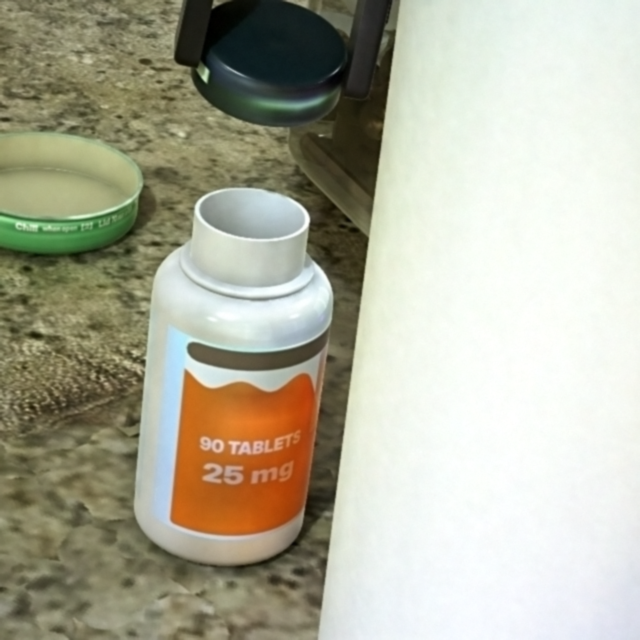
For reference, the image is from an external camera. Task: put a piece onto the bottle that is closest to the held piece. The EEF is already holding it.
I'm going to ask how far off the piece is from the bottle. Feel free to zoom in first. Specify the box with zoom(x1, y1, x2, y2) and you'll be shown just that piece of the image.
zoom(140, 0, 470, 330)
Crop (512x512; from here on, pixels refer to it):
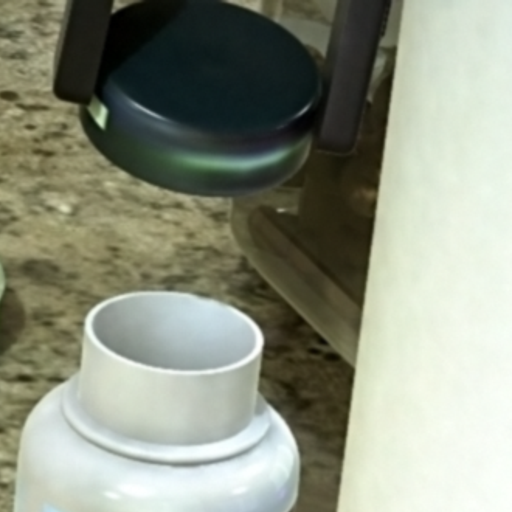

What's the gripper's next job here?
Tilt the piece's top 4 degrees left and 13 degrees away from the camera, pivoting on its leading end. Shift the piece 3.2 mm towards the camera. Then guide it straight on.

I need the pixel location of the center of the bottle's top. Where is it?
(174, 331)

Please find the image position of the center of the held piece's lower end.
(194, 125)

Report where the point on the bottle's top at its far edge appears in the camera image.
(178, 292)

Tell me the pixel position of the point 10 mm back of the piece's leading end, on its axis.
(204, 77)

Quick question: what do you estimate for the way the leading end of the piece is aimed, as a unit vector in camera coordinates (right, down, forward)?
[-0.19, 0.72, 0.67]

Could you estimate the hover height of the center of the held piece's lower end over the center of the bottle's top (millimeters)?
38.1

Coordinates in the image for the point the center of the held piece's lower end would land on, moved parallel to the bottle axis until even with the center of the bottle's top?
(171, 323)
